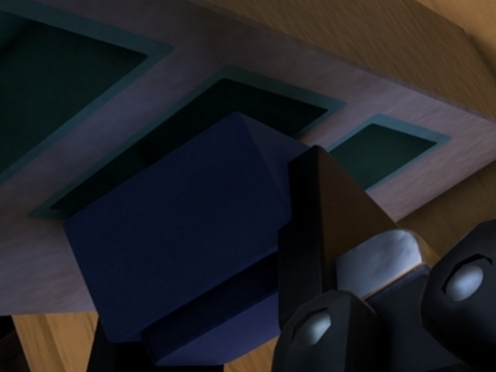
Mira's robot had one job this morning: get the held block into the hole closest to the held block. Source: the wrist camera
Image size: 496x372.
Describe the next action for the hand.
Roll the held block 7° counterclockwise, as seen from its back end. Move the held block 0.002 m right and 0.006 m to the near side. Then guide it straight in.

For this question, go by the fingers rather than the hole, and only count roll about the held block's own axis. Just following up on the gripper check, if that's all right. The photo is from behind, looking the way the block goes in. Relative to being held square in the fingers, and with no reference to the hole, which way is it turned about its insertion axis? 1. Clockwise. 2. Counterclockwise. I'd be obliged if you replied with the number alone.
1

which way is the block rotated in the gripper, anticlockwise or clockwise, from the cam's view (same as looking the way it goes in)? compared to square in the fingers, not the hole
clockwise

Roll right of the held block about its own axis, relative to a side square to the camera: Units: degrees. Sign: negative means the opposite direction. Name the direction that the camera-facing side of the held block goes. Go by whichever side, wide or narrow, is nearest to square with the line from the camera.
-20

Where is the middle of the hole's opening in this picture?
(194, 157)

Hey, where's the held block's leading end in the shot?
(194, 183)

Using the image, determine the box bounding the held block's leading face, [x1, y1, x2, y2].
[58, 108, 315, 243]

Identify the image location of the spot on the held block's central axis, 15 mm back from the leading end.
(235, 270)

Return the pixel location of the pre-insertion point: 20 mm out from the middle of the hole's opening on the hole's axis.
(254, 276)

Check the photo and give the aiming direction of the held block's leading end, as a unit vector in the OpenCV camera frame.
[-0.39, -0.82, 0.41]

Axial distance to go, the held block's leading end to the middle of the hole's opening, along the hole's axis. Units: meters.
0.001 m

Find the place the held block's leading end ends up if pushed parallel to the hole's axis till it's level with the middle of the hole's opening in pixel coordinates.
(190, 175)

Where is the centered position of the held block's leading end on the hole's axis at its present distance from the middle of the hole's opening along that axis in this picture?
(199, 165)
